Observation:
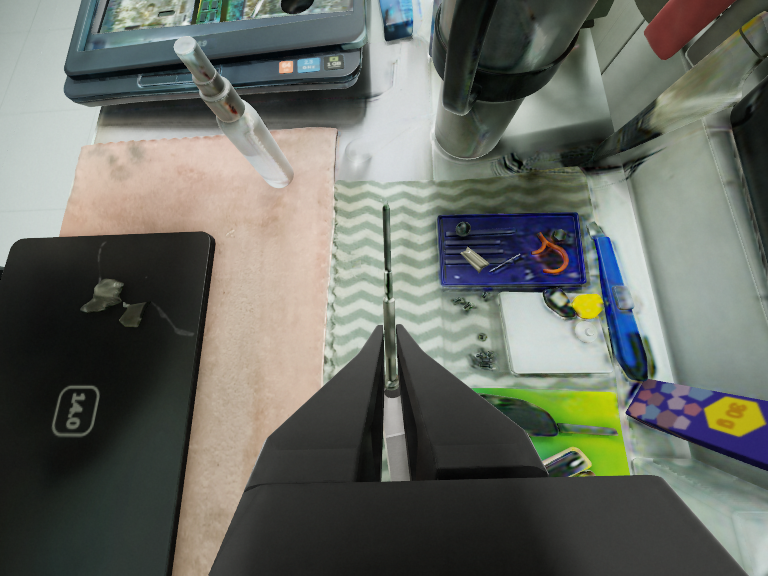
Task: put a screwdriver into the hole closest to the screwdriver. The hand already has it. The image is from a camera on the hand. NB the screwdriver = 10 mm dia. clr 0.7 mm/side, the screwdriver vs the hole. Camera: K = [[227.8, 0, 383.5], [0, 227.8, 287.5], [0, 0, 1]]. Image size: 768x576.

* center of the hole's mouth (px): (393, 391)
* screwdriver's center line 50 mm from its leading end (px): (389, 315)
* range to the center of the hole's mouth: 15.5 cm
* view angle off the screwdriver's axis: 38°
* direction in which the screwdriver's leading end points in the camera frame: [0.04, 0.87, 0.49]
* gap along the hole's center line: 8.4 mm
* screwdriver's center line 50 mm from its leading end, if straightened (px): (381, 302)

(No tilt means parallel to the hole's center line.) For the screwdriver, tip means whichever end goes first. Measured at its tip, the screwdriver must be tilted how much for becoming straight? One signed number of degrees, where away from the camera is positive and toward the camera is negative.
-18°

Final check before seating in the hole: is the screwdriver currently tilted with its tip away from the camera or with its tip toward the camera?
It is tilted with its tip 18° away from the camera.

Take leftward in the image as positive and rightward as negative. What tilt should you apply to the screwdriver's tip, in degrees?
-4°

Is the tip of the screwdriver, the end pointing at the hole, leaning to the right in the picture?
No

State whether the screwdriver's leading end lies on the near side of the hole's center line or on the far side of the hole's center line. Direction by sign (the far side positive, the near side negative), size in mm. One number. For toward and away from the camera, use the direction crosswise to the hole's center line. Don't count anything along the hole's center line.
-4.1
